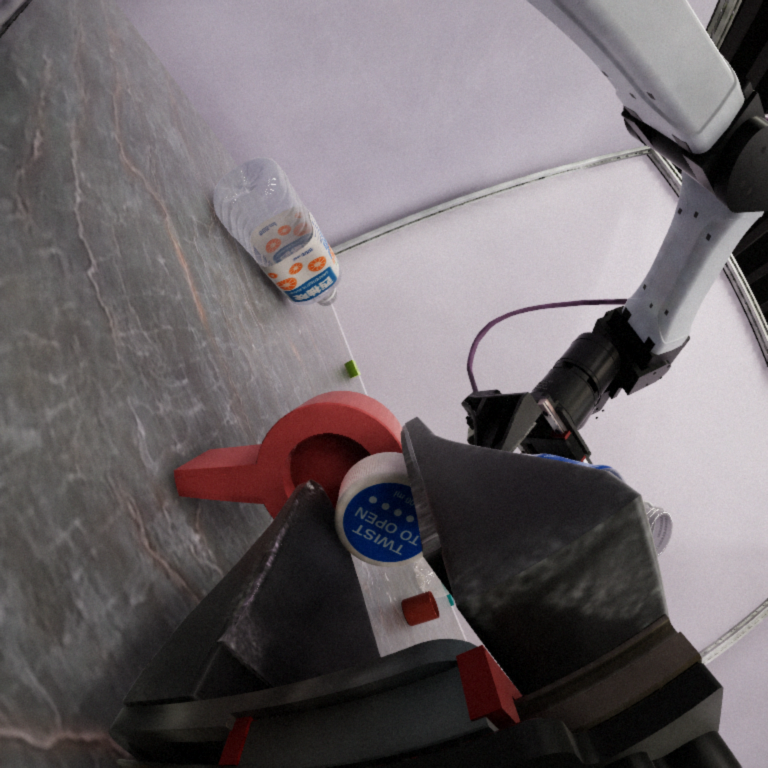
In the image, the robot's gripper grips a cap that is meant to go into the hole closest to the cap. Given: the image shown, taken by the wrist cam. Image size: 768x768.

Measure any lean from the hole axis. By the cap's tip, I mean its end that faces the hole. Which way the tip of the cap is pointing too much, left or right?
It points too much to the left.
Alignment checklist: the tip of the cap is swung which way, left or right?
left
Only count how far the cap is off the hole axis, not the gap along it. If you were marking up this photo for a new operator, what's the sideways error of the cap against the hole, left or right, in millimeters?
Right, 19.1 mm
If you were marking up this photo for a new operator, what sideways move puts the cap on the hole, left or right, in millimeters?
Left, 19.1 mm
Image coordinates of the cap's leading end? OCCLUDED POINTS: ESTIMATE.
(389, 499)
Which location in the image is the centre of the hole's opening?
(330, 481)
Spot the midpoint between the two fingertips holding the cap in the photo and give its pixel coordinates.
(384, 495)
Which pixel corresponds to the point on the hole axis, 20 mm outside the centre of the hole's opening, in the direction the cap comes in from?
(318, 506)
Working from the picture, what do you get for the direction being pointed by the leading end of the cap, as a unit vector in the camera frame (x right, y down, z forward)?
[0.02, -0.16, 0.99]
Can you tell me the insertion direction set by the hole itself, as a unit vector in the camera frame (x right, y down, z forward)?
[0.04, -0.10, 0.99]
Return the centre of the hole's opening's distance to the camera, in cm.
12.7 cm
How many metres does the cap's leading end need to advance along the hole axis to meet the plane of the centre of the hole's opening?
0.0060 m
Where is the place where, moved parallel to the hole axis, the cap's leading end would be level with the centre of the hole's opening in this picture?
(390, 492)
